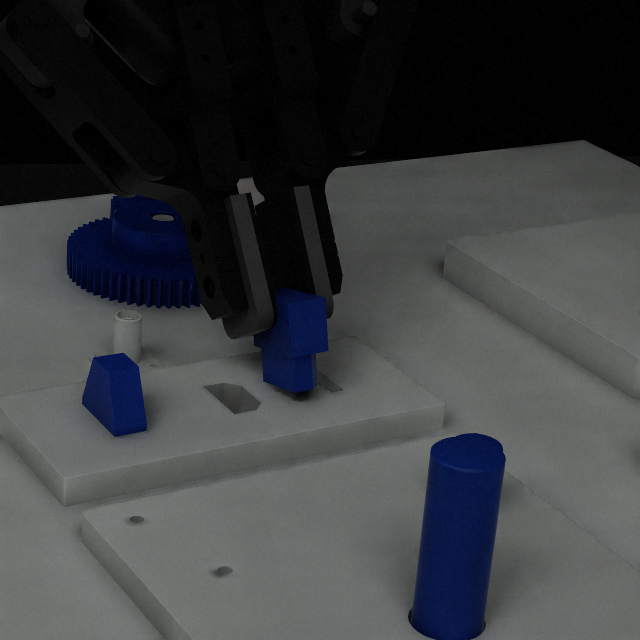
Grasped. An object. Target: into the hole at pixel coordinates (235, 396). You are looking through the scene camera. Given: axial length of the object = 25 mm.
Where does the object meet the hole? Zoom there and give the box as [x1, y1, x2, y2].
[130, 160, 460, 490]
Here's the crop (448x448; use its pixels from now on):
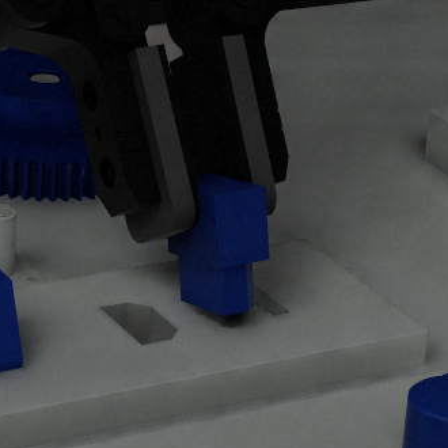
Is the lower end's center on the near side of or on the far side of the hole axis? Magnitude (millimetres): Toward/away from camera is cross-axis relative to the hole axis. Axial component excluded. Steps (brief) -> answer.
Lower end at (221, 304), hole at (142, 321)
Gap along the axis ≈ 2.6 mm
Pushed straight in, it lands at (220, 315)
Its miss has a component of 10.9 px to the far side
Scale that way ≈ 2.11 px/mm
Offset = 10.9 / 2.11 = 5.2 mm
Answer: 5.2 mm to the far side
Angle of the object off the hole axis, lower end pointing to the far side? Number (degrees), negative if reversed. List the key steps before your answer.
If it were straight, the object would be seen about 65° from end-on
It's seen about 76° from end-on
Its upper end leans 76 - 65 = 11° to the far side, so its lower end points to the near side
Answer: -11
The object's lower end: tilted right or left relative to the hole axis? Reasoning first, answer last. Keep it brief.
Lower end at (221, 304)
20 mm back along its center line: (215, 209)
If it were straight, that would be at (228, 215)
The difference has a component of 12.8 px left
At about 4.91 px/mm, that's 12.8 / 4.91 = 2.6 mm
Its upper end leans asin(2.6 / 20) = 7° that way, so its lower end points right
Answer: right
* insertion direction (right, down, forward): [-0.08, 0.92, 0.39]
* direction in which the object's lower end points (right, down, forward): [0.06, 0.98, 0.20]
